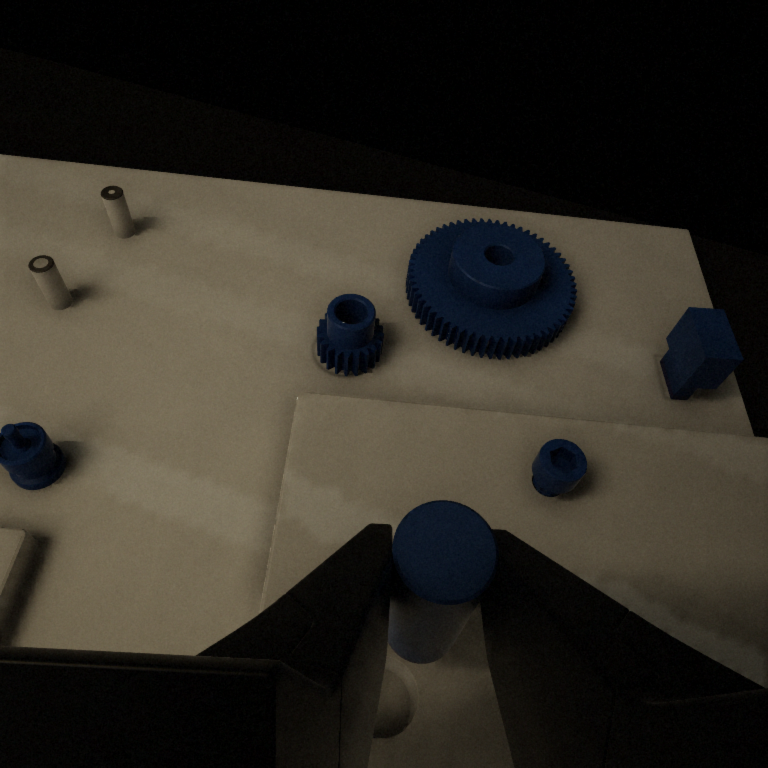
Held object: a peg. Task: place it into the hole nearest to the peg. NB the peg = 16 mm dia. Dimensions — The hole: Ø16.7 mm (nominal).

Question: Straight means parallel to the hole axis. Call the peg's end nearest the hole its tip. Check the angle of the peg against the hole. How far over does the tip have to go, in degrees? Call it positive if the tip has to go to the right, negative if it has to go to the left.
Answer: -2.9°
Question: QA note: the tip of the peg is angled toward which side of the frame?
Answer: Right
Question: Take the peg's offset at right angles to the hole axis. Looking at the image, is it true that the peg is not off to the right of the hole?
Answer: No
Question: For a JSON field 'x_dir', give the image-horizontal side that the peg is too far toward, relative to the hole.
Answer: right
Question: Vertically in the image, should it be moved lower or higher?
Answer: Lower
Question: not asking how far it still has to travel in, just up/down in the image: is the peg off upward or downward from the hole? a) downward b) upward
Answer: b
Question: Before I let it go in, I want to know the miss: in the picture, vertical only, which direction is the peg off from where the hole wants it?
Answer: Up
